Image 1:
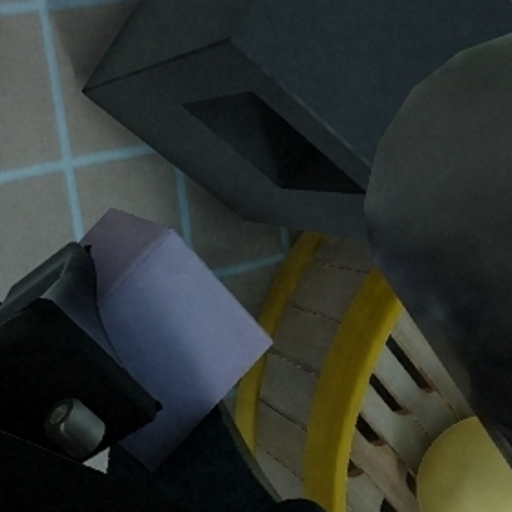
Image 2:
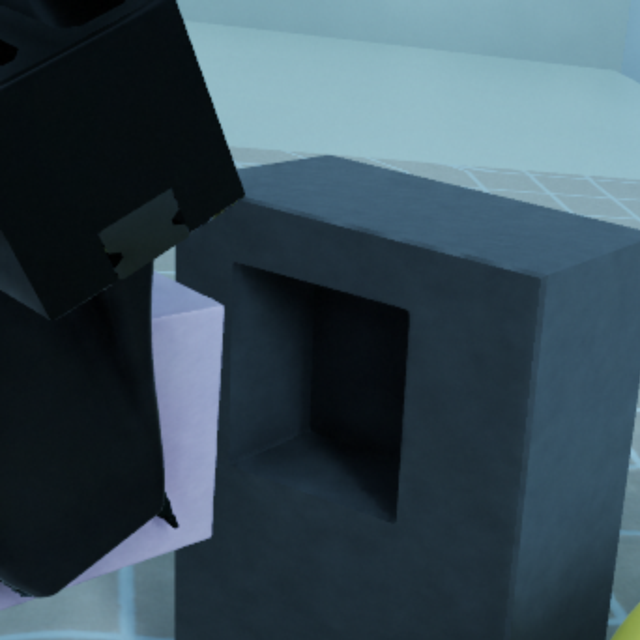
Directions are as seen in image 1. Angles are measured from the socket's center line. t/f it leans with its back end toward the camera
true
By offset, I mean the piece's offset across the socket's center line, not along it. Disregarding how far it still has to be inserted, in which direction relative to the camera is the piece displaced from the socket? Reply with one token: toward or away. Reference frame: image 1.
toward
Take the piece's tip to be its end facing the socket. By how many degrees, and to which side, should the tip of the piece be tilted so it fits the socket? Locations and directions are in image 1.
9° to the left
